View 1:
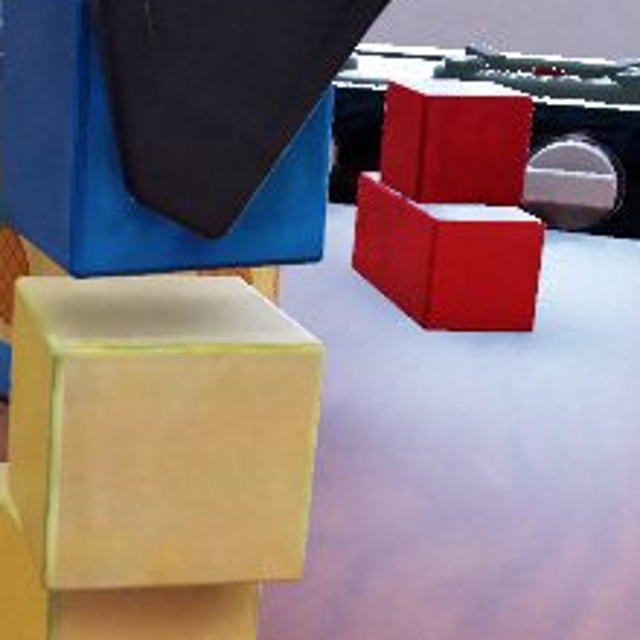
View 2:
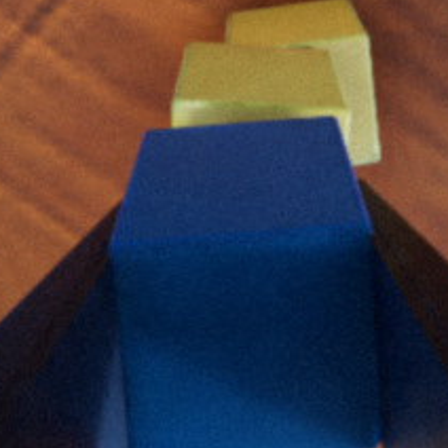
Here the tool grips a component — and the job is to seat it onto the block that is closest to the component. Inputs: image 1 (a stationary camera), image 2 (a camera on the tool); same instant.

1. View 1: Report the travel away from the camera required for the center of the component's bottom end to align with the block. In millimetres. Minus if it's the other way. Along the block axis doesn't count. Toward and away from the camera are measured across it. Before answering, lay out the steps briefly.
View 1: leading end at [151, 240], block at [156, 307]
View 2: leading end at [247, 211], block at [258, 190]
Let g be the gap along the axis, d the offset away from view 1's camera, and s the offset to the right in view 1
s ≈ -1.1 mm
In view 1 it looks 7.7 mm out along the axis: 0.96 g + 0.29 d = 7.7
In view 2 it looks -1.8 mm across the axis (right is positive): 0.93 d - 0.37 s = -1.8
Solving: g = 8.7 mm, d = -2.4 mm
So: 2.4

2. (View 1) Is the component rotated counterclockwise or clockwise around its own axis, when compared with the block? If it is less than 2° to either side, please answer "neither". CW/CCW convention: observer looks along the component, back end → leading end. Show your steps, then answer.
Across its leading end, its midline runs from [30, 247] to [267, 234]
Matched to the block, that would run from [27, 244] to [273, 237]
So it's rolled about 6° counterclockwise
So: Counterclockwise

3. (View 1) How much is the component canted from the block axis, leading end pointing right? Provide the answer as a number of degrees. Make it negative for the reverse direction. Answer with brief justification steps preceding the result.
Leading end at [151, 240]
10 mm back along its center line: [155, 156]
If it were straight, that would be at [156, 156]
The difference has a component of 1.7 px left
At about 8.8 px/mm, that's 1.7 / 8.8 = 0.2 mm
Its back end leans asin(0.2 / 10) = 1° that way, so its leading end points right
So: 1

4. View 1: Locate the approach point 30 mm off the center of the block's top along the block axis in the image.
[172, 57]

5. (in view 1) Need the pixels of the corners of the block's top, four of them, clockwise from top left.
[7, 275], [239, 272], [330, 344], [56, 349]

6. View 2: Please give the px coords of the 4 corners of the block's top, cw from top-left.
[170, 100], [352, 105], [339, 275], [168, 273]

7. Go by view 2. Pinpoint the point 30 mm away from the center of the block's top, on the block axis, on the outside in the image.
[263, 321]

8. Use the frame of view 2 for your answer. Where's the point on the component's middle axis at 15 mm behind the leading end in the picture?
[248, 274]

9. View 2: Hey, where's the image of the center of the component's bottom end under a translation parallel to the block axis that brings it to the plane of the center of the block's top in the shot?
[247, 181]

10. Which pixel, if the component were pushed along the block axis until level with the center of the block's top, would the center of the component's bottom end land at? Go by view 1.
[147, 312]
